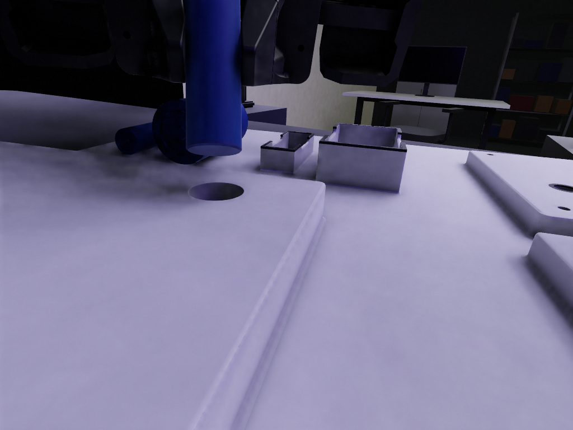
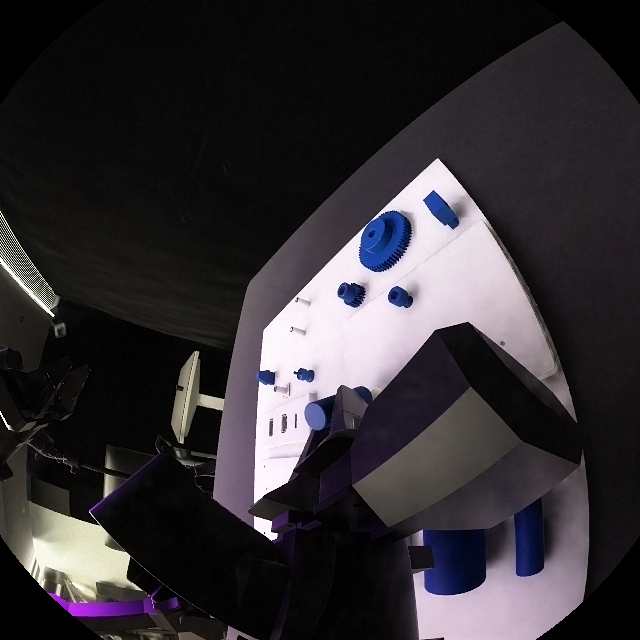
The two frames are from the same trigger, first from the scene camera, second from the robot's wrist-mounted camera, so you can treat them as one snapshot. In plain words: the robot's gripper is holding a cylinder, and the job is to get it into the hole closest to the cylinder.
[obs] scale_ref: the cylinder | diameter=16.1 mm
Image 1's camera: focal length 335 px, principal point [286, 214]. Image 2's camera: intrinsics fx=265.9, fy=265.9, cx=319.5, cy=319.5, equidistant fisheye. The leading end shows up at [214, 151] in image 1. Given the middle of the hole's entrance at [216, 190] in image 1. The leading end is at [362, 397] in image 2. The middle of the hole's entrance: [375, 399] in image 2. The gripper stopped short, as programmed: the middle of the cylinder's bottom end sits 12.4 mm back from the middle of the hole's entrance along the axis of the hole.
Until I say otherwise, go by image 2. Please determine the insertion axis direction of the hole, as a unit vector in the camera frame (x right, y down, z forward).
[0.83, 0.29, 0.48]

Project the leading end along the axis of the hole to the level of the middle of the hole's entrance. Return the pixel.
[375, 399]

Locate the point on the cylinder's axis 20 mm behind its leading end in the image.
[345, 404]

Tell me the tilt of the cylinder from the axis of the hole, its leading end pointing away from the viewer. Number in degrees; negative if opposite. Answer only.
18

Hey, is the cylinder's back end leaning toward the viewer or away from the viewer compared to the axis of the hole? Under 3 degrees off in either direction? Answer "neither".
Toward

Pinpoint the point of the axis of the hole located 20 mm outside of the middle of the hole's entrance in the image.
[354, 396]

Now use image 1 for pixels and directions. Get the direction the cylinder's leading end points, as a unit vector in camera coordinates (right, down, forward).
[0.01, 1.00, -0.02]

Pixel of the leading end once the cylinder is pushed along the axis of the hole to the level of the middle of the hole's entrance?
[215, 190]

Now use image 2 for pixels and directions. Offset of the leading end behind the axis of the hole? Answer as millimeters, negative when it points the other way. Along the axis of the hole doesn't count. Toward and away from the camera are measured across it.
0.1

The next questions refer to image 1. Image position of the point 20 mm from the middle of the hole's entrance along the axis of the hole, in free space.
[214, 124]

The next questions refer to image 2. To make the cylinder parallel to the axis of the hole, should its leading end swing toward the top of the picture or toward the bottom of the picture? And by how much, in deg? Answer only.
18 degrees down

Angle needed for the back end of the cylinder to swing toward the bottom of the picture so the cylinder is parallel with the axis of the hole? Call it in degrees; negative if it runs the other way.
-18
